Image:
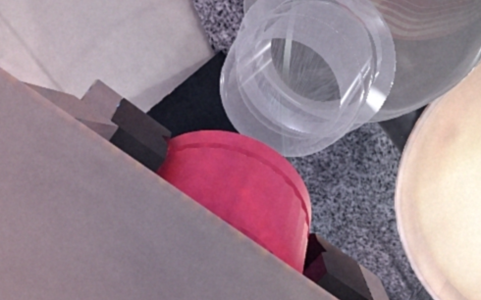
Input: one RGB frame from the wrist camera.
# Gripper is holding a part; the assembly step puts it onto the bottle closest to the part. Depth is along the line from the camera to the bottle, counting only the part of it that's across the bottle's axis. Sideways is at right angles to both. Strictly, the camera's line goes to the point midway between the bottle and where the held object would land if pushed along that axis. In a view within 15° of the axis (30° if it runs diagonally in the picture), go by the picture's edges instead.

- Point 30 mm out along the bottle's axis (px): (215, 173)
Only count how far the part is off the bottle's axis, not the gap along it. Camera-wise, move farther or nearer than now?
Nearer
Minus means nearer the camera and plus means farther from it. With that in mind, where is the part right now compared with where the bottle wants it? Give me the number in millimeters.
+12.6 mm
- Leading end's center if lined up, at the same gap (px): (238, 146)
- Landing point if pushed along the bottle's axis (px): (263, 154)
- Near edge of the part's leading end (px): (270, 147)
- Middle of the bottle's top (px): (282, 95)
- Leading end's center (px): (220, 208)
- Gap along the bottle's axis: 0.0208 m
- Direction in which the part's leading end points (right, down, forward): [0.20, -0.60, 0.77]
